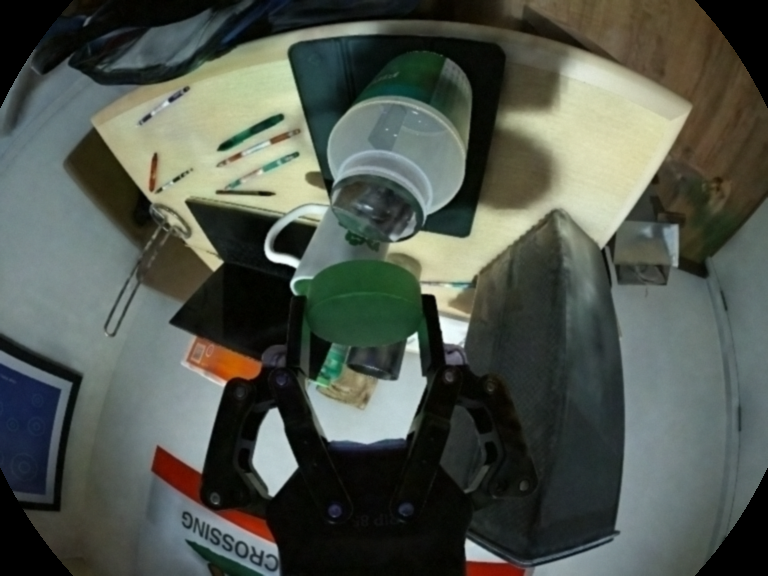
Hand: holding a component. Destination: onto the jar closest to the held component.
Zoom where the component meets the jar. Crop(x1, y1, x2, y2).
crop(280, 70, 520, 310)
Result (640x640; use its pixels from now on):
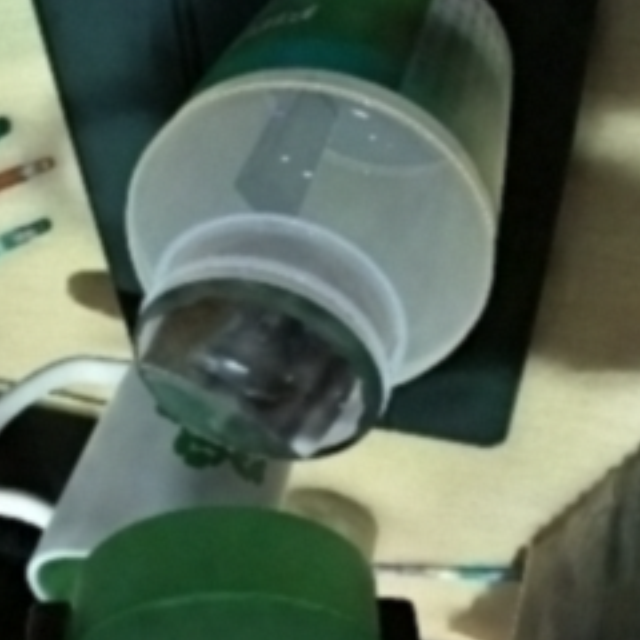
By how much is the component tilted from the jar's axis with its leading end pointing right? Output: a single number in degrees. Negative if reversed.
-15
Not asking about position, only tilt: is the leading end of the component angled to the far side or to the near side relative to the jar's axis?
Far side
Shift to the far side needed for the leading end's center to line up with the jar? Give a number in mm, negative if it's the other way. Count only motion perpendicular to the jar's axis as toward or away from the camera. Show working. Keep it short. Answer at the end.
Leading end at (225, 599), jar at (252, 382)
Gap along the axis ≈ 29.7 mm
Pushed straight on, it lands at (264, 481)
Its miss has a component of 89.7 px to the far side
Scale that way ≈ 2.92 px/mm
Offset = 89.7 / 2.92 = 30.7 mm
Answer: -30.7
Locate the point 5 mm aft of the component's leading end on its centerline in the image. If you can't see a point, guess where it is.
(226, 621)
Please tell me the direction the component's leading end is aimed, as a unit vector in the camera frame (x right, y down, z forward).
[-0.04, -0.83, 0.55]
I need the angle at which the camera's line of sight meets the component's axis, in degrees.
58
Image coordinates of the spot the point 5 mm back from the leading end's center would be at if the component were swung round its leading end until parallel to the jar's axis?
(218, 621)
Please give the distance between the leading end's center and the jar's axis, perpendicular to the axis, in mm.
32.0
